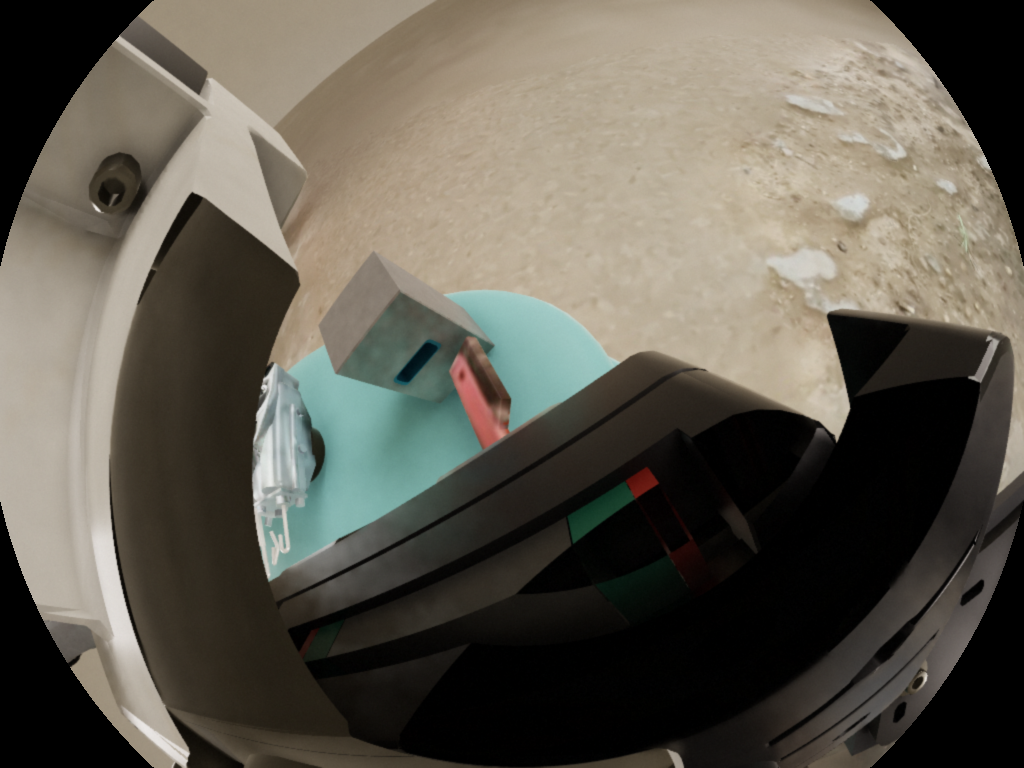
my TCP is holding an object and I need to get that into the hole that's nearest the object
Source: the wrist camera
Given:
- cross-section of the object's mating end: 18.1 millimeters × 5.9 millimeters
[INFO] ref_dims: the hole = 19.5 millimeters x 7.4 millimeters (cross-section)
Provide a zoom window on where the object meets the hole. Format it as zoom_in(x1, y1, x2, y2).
zoom_in(350, 260, 580, 490)
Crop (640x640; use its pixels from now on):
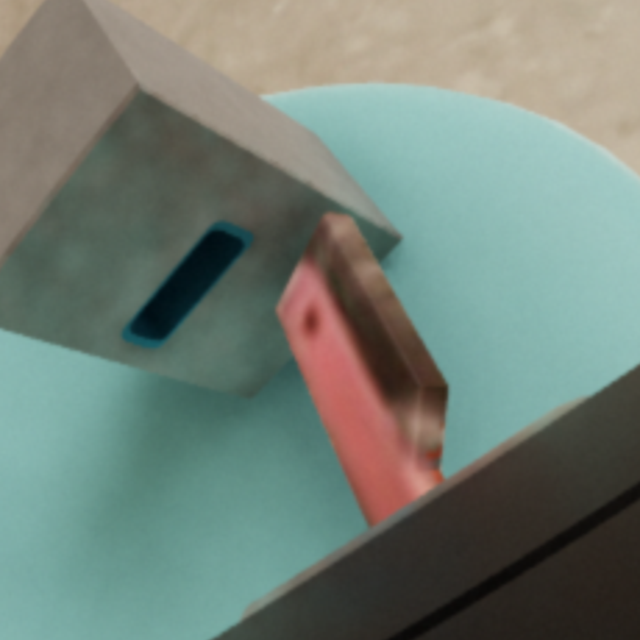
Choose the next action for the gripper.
Swing the object's tail end 8° right and 2° away from the camera, pivoting on its leading end. Twist it 22° clockwise, as seen from its tail end. Shift the object 16.1 mm left and 5.7 mm towards the camera. Then guide it straight in.
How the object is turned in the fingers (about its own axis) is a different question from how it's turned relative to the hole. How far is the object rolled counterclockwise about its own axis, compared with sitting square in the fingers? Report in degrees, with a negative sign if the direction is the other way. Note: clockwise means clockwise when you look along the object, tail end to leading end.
30
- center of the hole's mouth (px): [186, 287]
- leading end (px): [310, 260]
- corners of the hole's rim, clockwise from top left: [213, 226], [249, 242], [161, 343], [124, 331]
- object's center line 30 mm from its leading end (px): [398, 430]
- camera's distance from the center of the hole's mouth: 13.8 cm
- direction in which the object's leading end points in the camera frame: [-0.43, -0.74, 0.52]
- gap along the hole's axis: 4.0 mm
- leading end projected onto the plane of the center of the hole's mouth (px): [296, 242]
